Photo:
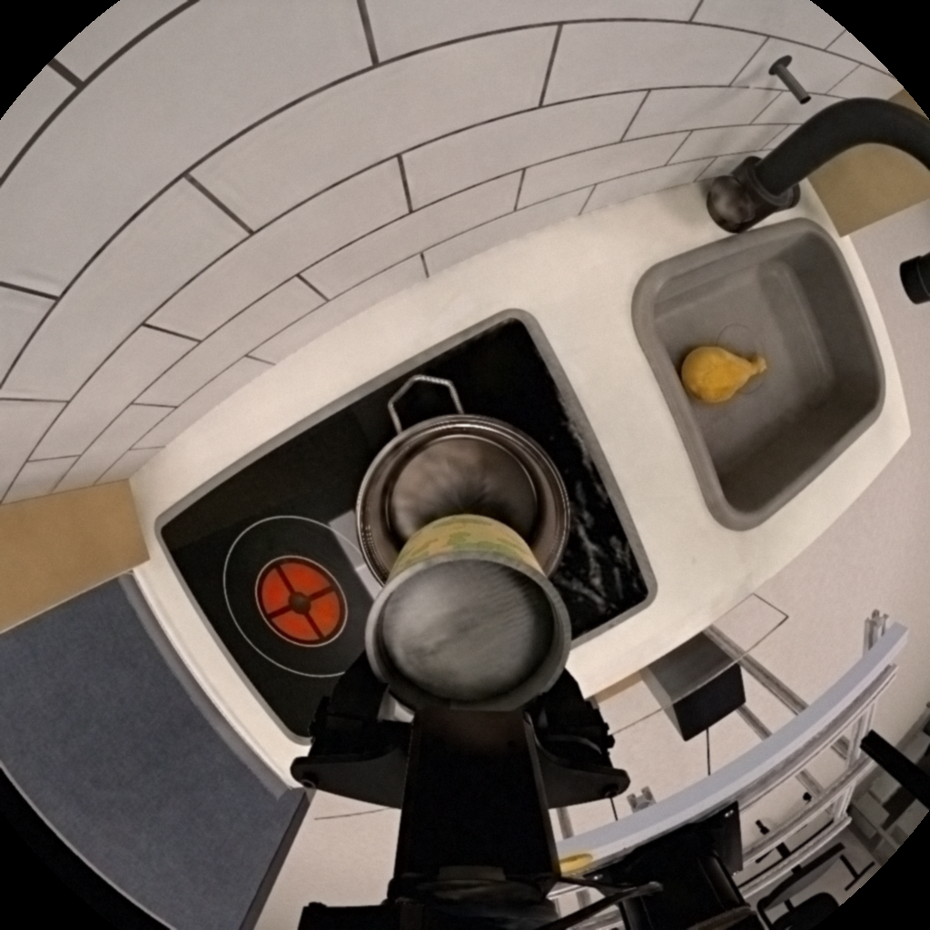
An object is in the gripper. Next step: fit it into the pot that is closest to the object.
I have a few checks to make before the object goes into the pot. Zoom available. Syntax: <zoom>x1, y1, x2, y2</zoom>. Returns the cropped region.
<zoom>170, 300, 710, 840</zoom>
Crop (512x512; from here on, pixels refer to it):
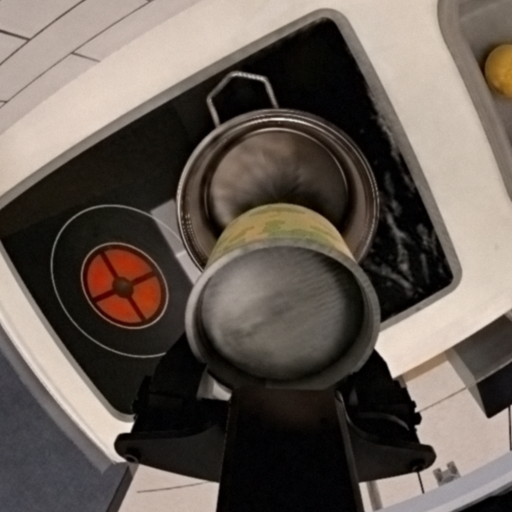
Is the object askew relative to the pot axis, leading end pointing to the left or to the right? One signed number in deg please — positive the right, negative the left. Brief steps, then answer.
Leading end at (280, 270)
50 mm back along its center line: (283, 323)
If it were straight, that would be at (281, 324)
The difference has a component of 1.2 px to the right
At about 2.9 px/mm, that's 1.2 / 2.9 = 0.4 mm
Its rear end leans asin(0.4 / 50) = 0° that way
So: 0
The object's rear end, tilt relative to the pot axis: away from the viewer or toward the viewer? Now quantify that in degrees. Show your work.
If it were straight, the object would be seen about 23° from end-on
It's seen about 22° from end-on
Its rear end leans 23 - 22 = 1° toward the viewer, so its leading end points away from the viewer
So: 1° toward
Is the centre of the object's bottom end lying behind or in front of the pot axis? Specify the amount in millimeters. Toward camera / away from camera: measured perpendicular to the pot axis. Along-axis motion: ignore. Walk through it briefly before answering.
Leading end at (280, 270), pot at (277, 213)
Gap along the axis ≈ 9.5 mm
Pushed straight in, it lands at (280, 263)
Its miss has a component of 49.4 px away from the viewer
Scale that way ≈ 1.95 px/mm
Offset = 49.4 / 1.95 = 25.3 mm
So: 25.3 mm behind
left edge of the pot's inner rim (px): (181, 213)
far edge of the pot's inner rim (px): (279, 301)
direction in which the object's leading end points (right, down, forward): [-0.01, -0.09, 1.00]
